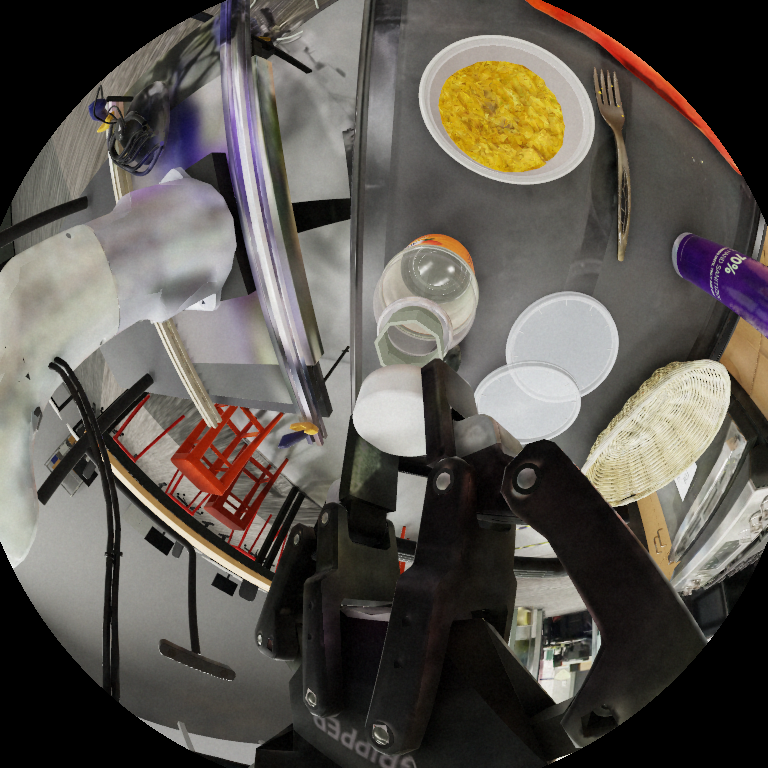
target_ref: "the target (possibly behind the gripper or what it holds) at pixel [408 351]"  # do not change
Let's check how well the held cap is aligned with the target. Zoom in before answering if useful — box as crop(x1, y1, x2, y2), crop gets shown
crop(300, 290, 500, 490)
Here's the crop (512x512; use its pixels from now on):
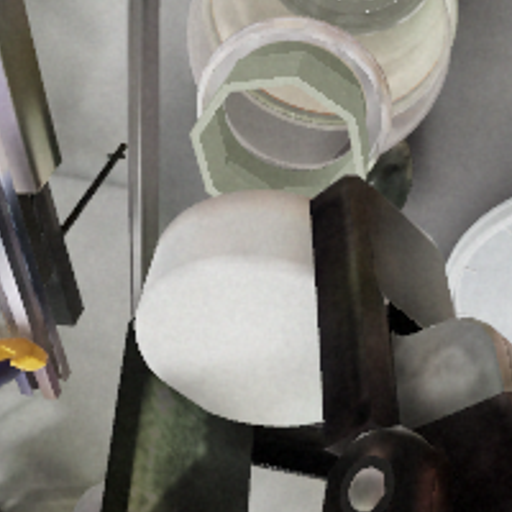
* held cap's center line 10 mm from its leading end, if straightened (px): (257, 330)
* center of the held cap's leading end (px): (271, 283)
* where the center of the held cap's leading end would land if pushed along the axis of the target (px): (293, 205)
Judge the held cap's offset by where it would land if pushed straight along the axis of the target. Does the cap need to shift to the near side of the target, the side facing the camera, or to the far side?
near
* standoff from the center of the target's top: 20 mm
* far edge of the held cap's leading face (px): (245, 355)
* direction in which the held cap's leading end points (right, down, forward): [0.18, -0.65, 0.74]
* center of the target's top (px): (277, 156)
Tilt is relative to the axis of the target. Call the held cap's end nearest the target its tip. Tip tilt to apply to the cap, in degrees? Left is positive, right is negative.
-4°
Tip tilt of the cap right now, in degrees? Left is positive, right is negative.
+4°
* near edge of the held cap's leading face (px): (302, 192)
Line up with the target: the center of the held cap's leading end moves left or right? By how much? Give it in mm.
5 mm left
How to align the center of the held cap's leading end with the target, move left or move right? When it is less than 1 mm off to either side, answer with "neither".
left
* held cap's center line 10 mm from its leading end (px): (261, 334)
